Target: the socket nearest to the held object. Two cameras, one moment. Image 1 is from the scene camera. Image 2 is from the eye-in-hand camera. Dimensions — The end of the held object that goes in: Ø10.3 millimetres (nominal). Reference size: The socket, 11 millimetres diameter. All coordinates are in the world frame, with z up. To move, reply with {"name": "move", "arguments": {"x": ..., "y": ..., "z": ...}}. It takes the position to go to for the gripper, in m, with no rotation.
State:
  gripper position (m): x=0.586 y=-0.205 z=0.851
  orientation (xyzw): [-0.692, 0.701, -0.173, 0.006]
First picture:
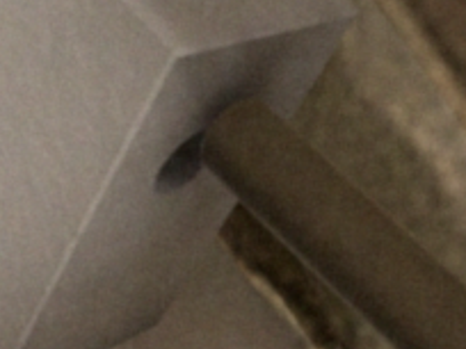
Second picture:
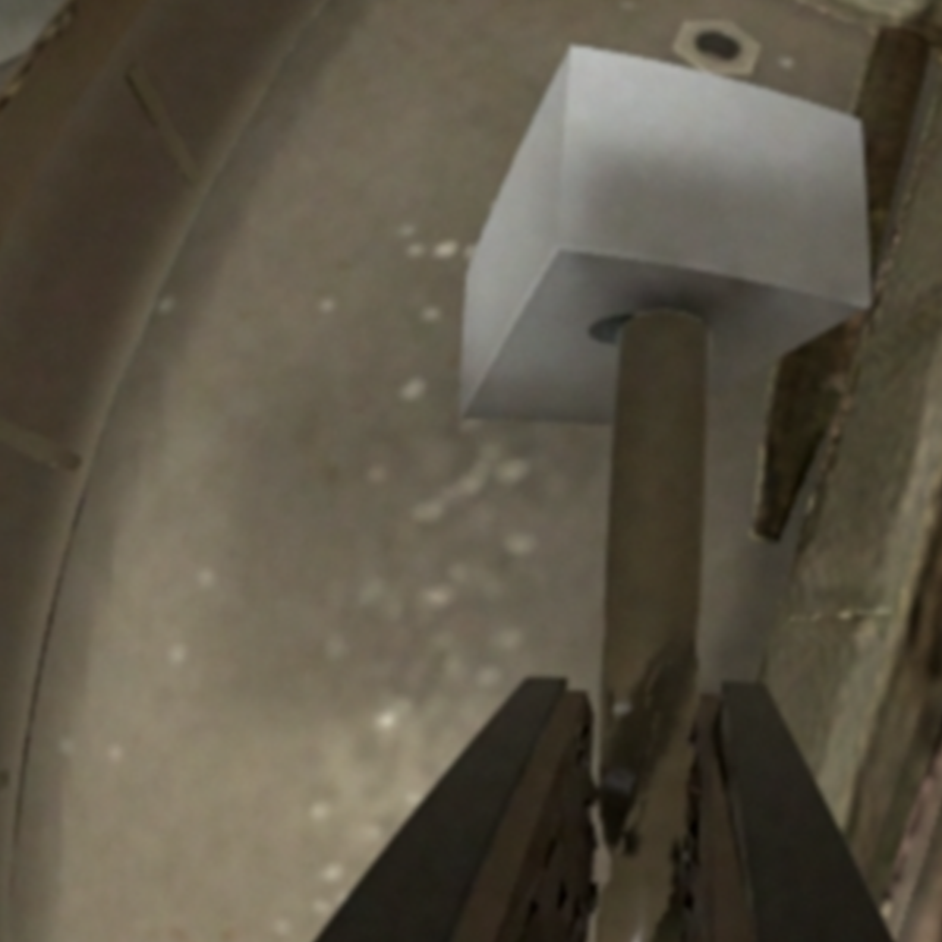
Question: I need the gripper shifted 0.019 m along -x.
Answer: {"name": "move", "arguments": {"x": 0.567, "y": -0.205, "z": 0.851}}
